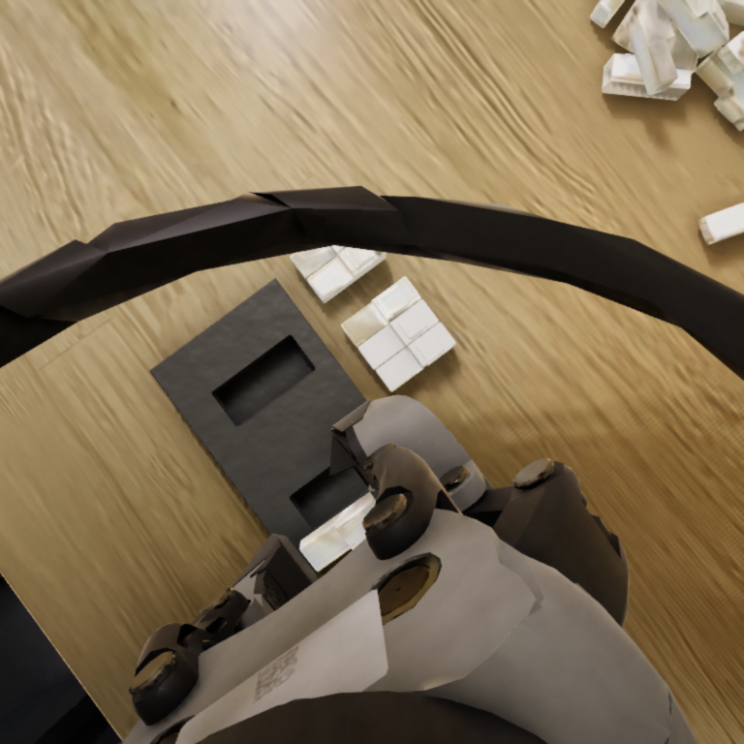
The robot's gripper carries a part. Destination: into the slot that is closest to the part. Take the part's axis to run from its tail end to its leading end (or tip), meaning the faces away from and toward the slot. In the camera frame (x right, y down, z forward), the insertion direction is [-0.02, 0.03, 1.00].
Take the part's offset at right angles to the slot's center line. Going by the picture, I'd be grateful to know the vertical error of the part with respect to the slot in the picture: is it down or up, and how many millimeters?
Down, 12 mm
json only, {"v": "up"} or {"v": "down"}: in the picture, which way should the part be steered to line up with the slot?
{"v": "up"}
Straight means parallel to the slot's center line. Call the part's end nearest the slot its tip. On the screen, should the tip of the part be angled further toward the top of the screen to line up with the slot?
No
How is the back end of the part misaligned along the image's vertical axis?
Tilted down
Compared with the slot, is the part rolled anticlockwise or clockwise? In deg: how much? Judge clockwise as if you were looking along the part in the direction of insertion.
Clockwise, 1 deg
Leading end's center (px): [344, 527]
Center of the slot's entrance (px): [341, 485]
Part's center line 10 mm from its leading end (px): [345, 540]
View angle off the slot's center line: 9 deg
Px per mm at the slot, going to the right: 3.3
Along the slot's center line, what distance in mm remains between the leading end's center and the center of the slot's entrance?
Unclear from nearly end-on: probably 0 to 17 mm. A look from the side would help.
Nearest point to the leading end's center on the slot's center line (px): [340, 487]
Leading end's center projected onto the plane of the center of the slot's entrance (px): [344, 523]
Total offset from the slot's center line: 12 mm
